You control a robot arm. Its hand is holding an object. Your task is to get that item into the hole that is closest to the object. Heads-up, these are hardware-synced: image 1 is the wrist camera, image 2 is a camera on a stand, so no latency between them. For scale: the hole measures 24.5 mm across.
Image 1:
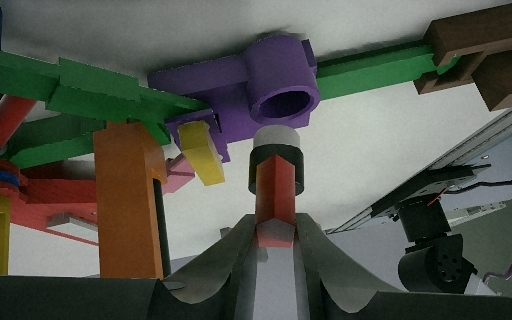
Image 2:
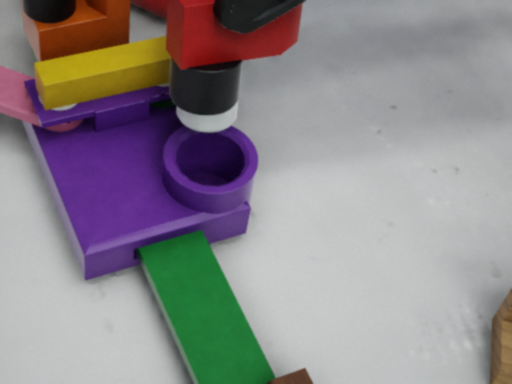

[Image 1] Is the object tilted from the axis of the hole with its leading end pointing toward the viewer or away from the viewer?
Away
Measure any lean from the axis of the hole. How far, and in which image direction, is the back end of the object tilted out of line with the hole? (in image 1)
13° to the left
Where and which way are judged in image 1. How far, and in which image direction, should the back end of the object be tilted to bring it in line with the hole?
13° to the right
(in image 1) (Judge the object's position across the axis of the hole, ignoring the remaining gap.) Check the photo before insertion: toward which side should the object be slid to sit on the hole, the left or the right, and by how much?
The right, 7 mm
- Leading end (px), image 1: (276, 134)
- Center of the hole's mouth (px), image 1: (285, 107)
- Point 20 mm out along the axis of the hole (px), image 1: (295, 146)
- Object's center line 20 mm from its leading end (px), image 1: (276, 175)
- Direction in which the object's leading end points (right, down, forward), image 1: [0.04, -0.91, 0.42]
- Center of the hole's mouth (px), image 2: (210, 155)
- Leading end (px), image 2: (206, 117)
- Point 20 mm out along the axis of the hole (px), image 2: (215, 117)
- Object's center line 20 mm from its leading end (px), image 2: (210, 67)
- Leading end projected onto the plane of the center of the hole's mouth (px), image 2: (203, 141)
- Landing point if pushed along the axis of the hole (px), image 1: (270, 110)
